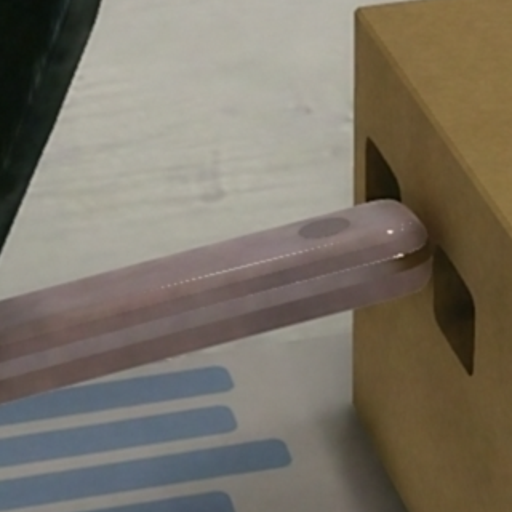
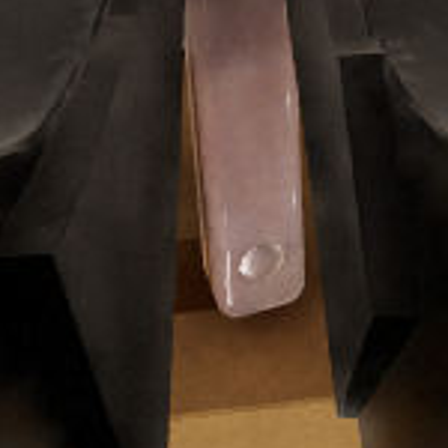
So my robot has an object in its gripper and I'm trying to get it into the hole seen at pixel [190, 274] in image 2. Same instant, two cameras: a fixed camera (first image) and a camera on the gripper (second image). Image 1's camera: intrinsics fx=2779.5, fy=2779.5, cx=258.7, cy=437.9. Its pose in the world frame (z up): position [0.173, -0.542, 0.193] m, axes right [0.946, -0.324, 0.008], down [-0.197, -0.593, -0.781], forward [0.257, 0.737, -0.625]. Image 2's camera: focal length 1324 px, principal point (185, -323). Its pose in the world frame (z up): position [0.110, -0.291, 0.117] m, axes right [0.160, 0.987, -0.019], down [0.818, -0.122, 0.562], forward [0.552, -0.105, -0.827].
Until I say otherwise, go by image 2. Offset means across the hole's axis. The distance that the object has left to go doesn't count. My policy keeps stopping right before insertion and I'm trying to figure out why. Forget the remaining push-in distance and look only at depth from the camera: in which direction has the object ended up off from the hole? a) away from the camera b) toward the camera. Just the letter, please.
b
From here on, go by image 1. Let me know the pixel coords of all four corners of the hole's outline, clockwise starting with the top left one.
(434, 235), (476, 299), (473, 383), (432, 317)
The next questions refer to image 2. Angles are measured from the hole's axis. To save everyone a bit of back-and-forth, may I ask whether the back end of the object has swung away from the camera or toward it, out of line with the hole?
Away
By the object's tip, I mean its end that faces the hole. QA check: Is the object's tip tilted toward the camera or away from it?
The tip is tilted 8° toward the camera.
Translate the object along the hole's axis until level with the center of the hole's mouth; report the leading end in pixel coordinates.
(255, 297)
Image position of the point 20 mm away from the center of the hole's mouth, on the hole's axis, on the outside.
(175, 183)
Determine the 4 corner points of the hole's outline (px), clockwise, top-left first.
(136, 244), (238, 232), (246, 305), (139, 318)
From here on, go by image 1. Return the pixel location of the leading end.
(428, 237)
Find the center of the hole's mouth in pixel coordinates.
(453, 308)
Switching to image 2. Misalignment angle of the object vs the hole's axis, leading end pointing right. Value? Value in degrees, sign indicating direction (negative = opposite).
-2
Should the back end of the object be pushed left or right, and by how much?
Left, 2°
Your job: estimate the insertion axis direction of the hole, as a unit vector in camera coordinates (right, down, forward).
[0.09, 0.82, 0.56]
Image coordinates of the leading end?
(255, 296)
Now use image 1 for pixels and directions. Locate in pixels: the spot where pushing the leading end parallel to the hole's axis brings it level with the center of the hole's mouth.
(430, 237)
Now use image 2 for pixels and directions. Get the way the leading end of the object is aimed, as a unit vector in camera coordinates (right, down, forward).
[0.07, 0.90, 0.43]
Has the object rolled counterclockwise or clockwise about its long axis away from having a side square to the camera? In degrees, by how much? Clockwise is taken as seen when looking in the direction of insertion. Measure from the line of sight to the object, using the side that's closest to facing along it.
15° counterclockwise
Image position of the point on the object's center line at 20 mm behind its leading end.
(248, 183)
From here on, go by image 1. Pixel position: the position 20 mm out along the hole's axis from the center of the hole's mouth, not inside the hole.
(275, 336)
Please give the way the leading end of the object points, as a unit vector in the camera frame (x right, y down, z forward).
[0.96, -0.26, 0.09]
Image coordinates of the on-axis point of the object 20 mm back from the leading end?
(253, 284)
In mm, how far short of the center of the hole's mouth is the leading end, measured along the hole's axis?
0.3 mm
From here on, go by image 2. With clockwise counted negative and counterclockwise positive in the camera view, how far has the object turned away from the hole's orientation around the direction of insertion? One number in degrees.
+13°
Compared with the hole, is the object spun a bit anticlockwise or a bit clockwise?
anticlockwise
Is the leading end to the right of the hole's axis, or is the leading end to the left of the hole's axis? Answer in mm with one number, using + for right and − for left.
8.2
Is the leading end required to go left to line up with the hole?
yes
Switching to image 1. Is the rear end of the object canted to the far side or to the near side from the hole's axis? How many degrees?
6° to the far side
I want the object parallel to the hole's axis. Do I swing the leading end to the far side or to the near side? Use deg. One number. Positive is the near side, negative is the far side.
-6
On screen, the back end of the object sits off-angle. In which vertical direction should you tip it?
Up
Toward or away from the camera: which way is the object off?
Away from the camera
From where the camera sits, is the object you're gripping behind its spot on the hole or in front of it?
Behind
